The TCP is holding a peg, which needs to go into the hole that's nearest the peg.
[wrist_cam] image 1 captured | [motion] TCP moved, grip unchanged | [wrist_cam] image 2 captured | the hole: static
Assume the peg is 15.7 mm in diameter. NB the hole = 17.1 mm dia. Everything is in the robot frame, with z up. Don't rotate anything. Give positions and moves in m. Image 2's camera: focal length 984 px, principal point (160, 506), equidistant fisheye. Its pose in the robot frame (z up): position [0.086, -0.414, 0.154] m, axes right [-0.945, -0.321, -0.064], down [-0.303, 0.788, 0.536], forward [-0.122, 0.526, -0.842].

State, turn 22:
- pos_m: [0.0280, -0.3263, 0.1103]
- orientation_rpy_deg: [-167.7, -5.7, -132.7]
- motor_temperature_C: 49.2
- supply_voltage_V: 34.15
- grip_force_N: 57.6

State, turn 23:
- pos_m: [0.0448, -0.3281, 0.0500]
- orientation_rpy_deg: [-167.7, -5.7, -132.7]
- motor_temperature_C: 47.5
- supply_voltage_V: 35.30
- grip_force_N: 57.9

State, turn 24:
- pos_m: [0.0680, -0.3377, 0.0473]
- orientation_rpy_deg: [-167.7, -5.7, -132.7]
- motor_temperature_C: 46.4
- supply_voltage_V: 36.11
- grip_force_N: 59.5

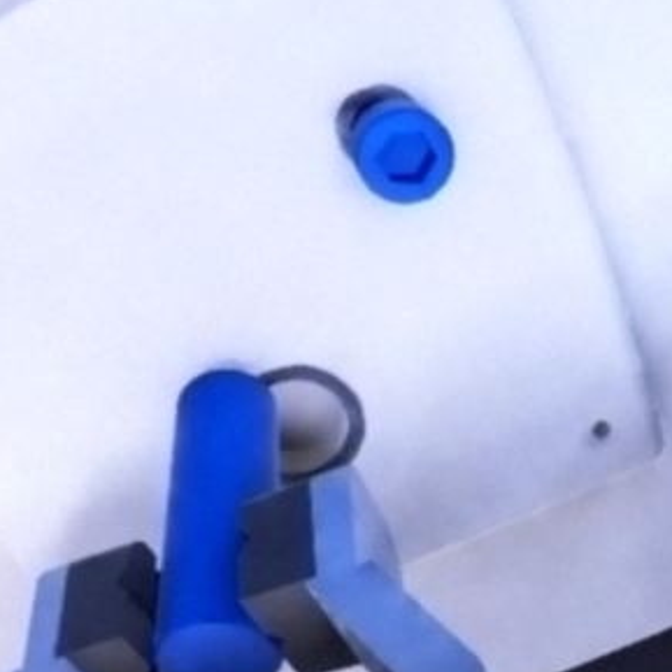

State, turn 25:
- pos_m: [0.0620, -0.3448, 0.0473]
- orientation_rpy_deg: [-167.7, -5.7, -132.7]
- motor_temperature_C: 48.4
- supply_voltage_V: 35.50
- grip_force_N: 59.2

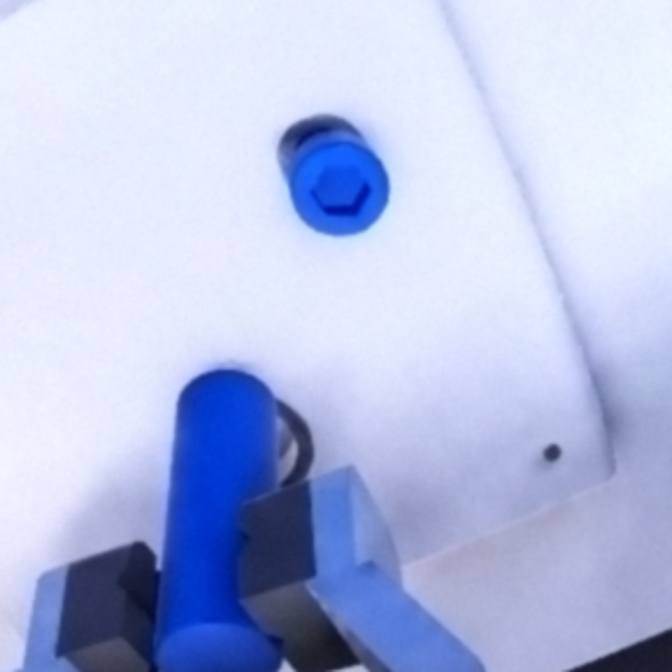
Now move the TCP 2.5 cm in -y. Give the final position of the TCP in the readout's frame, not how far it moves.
[0.0620, -0.3698, 0.0473]

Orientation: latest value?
[-167.7, -5.7, -132.7]
